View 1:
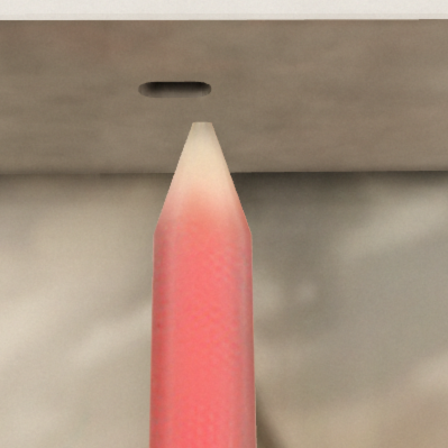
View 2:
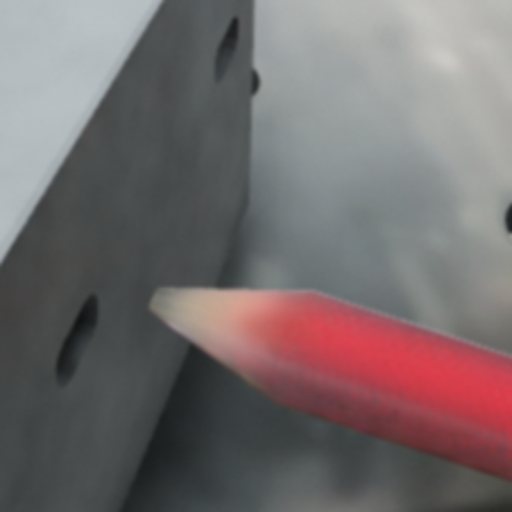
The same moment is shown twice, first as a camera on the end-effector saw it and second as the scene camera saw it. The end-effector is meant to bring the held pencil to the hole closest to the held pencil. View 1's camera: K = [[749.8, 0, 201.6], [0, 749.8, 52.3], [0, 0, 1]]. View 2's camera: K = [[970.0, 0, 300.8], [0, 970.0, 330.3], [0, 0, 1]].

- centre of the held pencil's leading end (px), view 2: (153, 299)
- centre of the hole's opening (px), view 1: (175, 89)
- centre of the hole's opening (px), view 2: (78, 340)
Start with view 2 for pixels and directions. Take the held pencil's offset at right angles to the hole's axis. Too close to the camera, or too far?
Too close.
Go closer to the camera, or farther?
Farther.
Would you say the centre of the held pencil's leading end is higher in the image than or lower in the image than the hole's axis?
higher
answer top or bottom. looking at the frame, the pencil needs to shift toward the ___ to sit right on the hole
bottom
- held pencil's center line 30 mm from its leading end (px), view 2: (438, 393)
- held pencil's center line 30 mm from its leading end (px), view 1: (202, 359)
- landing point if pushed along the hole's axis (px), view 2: (86, 283)
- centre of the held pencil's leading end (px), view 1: (202, 123)
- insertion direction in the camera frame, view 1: [-0.02, -0.90, 0.44]
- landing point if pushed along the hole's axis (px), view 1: (201, 76)
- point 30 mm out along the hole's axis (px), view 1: (175, 304)
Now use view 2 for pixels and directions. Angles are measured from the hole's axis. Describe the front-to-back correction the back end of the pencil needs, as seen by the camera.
Leaning toward the camera
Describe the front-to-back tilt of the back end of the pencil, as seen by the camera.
Leaning away from the camera
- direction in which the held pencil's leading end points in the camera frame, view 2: [-0.95, -0.31, 0.02]
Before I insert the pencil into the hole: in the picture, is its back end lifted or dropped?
Dropped
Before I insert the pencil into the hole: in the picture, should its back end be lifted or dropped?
Lifted
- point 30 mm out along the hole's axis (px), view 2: (363, 411)
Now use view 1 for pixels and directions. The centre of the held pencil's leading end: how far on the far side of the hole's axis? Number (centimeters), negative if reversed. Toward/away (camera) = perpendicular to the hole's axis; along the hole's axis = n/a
-0.47
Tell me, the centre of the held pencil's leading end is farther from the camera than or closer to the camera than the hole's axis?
closer
